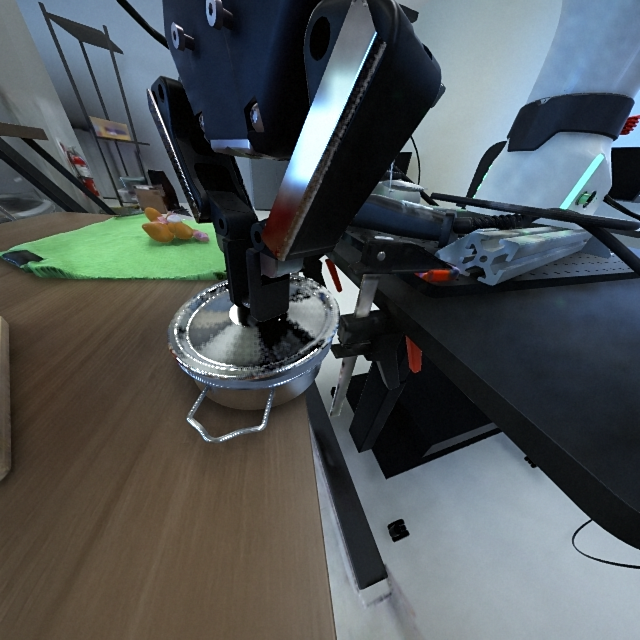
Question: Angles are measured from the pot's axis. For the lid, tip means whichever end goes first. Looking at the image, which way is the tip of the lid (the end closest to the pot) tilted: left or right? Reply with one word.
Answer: right
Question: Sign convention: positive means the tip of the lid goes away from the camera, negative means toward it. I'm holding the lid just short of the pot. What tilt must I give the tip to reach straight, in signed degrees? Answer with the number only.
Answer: -2.6
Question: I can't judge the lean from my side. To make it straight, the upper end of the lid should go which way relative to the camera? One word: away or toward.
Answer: away
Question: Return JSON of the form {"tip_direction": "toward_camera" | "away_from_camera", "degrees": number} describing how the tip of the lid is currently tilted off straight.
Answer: {"tip_direction": "away_from_camera", "degrees": 2.6}
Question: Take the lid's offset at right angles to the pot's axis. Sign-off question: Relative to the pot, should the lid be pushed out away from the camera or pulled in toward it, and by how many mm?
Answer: Out away from the camera, 4.0 mm
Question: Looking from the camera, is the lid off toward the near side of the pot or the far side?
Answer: Near side
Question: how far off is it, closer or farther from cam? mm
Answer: closer, 4.0 mm
